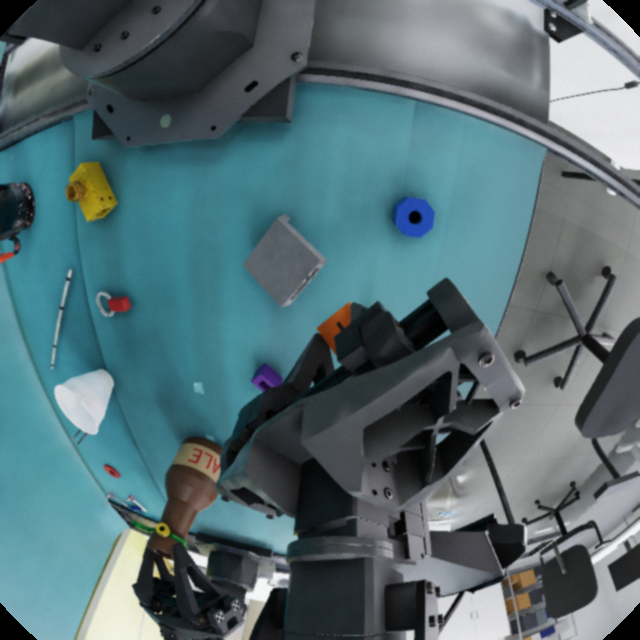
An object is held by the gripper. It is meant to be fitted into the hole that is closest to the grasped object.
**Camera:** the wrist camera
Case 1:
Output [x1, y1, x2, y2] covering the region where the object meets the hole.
[270, 220, 370, 320]
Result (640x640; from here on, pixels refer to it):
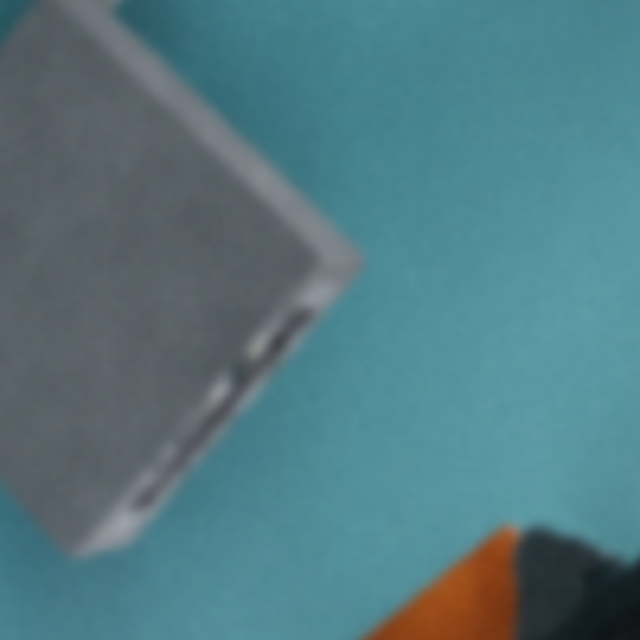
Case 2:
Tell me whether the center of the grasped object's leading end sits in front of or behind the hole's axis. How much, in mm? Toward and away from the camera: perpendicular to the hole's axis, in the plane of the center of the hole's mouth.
Hard to tell from this view: probably between 6.0 mm in front and 6.0 mm behind. A closer look or another angle would help.
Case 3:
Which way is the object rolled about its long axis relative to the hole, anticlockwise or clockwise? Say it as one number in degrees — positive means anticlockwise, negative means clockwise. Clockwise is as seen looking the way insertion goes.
-8
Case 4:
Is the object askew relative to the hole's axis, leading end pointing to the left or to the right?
right
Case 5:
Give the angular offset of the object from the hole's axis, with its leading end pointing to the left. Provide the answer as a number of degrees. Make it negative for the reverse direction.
-7
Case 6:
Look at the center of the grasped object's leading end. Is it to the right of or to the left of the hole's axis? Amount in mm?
left, 0.6 mm
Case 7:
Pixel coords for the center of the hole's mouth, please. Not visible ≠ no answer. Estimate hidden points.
(220, 411)
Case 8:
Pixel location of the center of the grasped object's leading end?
(403, 609)
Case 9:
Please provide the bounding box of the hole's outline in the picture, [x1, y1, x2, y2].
[125, 307, 318, 512]
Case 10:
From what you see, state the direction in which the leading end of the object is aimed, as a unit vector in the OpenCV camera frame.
[-0.59, -0.79, 0.14]
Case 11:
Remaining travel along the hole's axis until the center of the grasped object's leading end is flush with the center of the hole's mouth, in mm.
30.3 mm
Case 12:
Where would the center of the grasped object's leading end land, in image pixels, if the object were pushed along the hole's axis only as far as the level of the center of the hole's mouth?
(216, 415)
